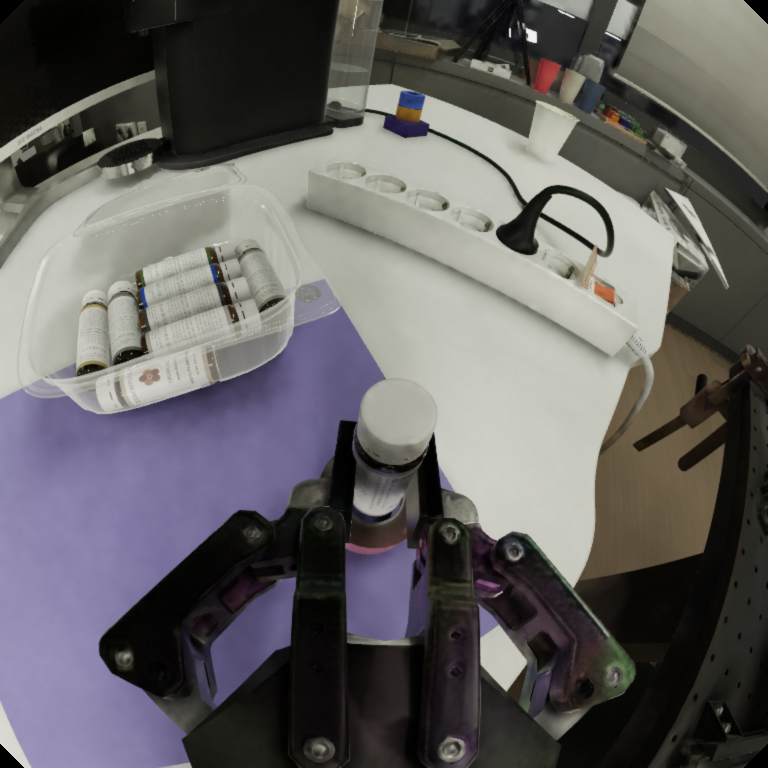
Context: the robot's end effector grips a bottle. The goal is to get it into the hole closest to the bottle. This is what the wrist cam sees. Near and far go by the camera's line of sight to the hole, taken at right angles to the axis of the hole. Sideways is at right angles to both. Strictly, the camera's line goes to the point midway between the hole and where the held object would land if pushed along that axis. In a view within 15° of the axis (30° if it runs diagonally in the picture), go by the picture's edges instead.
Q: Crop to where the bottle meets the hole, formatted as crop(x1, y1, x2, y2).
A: crop(310, 370, 460, 520)
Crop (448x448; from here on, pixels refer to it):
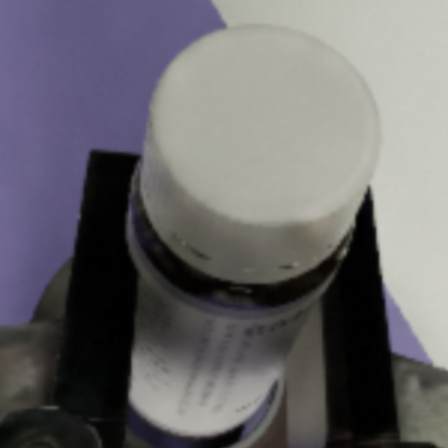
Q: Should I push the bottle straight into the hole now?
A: Not yet. Swing the bottle's top 4° to the right, pivoting on its leading end. Then push it straight in.
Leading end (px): (193,368)
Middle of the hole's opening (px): (192,371)
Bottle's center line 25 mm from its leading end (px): (209,313)
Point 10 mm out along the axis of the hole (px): (202,354)
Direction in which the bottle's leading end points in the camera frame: [-0.11, 0.56, 0.82]
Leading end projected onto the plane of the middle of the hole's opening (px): (190,372)
